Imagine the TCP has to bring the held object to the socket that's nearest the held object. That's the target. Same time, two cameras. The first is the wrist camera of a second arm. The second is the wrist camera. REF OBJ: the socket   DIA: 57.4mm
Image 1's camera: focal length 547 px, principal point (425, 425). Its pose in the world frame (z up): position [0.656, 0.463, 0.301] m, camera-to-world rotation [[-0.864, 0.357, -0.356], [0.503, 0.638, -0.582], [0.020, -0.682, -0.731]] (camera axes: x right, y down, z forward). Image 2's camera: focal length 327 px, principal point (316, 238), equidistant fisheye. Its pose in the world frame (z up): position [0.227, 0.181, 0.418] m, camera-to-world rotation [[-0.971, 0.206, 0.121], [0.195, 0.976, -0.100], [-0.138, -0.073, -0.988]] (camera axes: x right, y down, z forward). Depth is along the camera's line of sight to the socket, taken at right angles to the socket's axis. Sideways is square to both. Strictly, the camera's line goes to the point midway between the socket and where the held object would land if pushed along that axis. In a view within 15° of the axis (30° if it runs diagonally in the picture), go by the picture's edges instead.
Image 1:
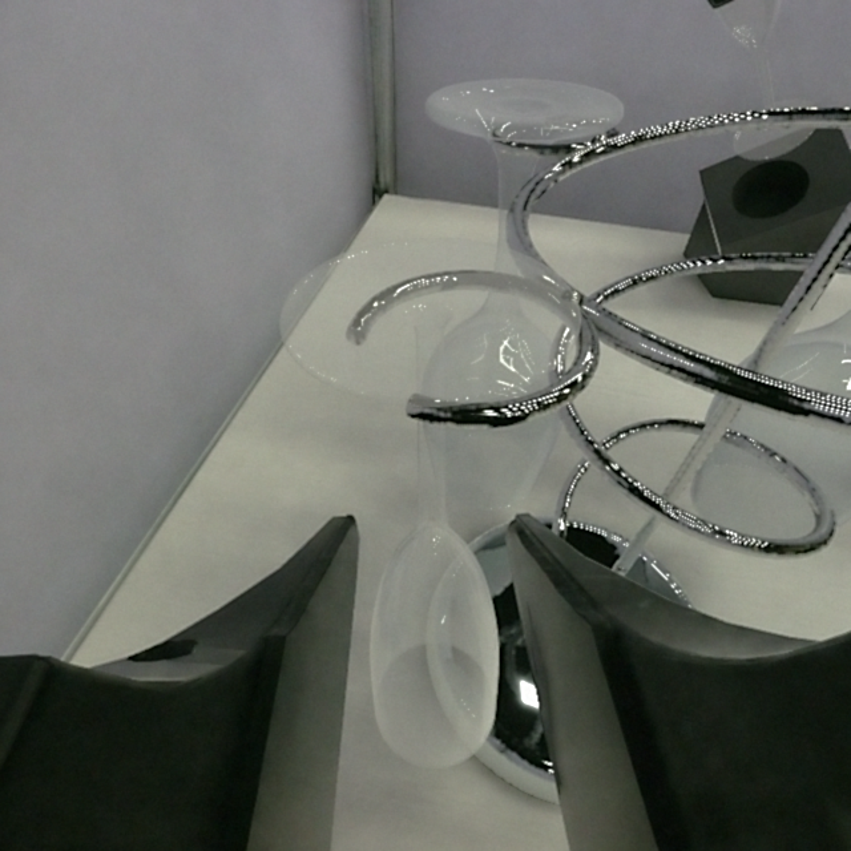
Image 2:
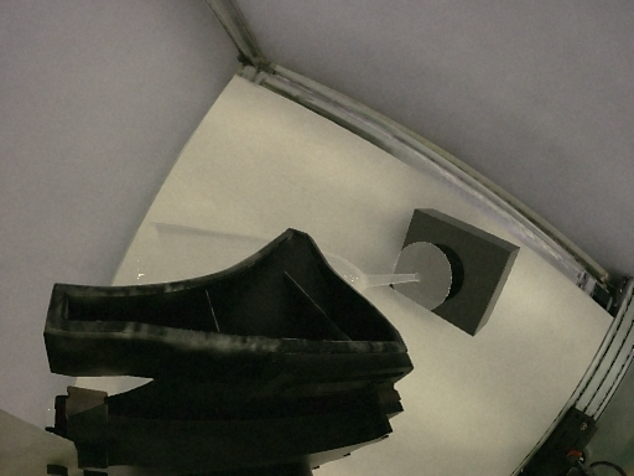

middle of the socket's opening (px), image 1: (768, 189)
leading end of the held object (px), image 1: (774, 130)
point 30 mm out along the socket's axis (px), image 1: (767, 165)
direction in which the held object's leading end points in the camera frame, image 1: [0.60, 0.38, 0.71]
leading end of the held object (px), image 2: (420, 276)
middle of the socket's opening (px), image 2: (437, 273)
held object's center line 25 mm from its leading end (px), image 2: (404, 278)
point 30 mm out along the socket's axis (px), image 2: (423, 278)
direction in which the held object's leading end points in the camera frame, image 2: [0.74, 0.05, 0.67]
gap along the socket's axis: 54.5 mm
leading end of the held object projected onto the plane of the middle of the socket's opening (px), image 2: (447, 267)
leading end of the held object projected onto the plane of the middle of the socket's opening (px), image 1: (775, 176)
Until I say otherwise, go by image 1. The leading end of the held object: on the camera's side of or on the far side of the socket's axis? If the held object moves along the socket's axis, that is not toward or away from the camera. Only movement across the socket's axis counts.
far side
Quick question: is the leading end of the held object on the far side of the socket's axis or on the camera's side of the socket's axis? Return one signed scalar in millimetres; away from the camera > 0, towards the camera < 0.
11.5
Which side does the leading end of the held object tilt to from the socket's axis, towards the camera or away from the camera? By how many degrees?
5° towards
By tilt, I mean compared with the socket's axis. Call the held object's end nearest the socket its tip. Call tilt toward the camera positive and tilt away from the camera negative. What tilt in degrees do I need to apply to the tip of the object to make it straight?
-5°
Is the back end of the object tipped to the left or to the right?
left
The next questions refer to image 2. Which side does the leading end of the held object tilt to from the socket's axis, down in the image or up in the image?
down
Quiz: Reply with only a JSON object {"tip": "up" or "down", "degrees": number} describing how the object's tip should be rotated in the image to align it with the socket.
{"tip": "up", "degrees": 7}
